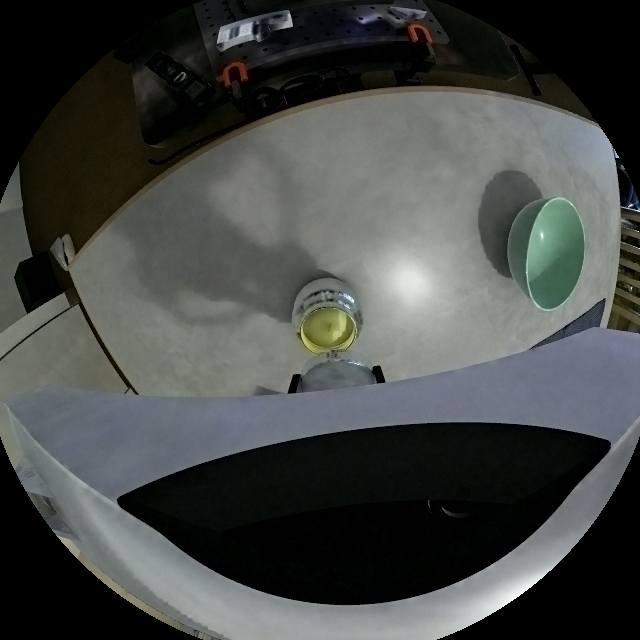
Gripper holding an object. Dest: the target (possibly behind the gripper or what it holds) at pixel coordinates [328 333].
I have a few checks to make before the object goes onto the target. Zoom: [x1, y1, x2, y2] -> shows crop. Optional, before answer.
[240, 260, 420, 440]
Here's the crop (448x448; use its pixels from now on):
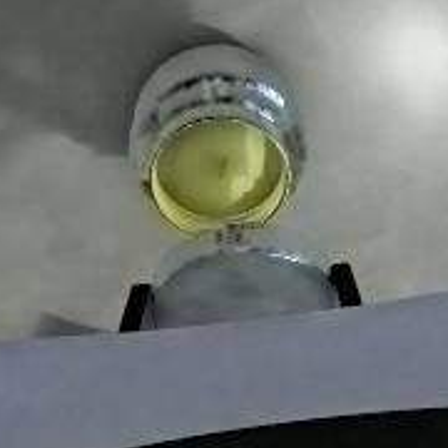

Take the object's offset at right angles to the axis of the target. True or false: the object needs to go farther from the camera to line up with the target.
False

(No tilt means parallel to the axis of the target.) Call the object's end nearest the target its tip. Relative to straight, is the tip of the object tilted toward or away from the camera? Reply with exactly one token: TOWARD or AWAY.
TOWARD

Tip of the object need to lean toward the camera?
No

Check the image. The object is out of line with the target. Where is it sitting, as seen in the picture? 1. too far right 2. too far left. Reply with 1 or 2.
1

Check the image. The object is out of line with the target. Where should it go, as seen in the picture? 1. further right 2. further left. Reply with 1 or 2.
2

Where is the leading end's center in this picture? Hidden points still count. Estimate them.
(243, 285)

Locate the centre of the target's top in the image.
(220, 182)

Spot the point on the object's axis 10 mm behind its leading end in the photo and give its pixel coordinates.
(244, 308)

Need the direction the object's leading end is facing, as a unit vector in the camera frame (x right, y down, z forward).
[0.01, -0.61, 0.79]

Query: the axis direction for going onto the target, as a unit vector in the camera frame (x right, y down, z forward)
[0.01, -0.44, 0.90]

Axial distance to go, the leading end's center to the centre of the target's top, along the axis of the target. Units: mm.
47.7 mm

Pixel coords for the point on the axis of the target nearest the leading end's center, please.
(222, 251)

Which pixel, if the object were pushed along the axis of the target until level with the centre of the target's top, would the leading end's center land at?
(237, 212)
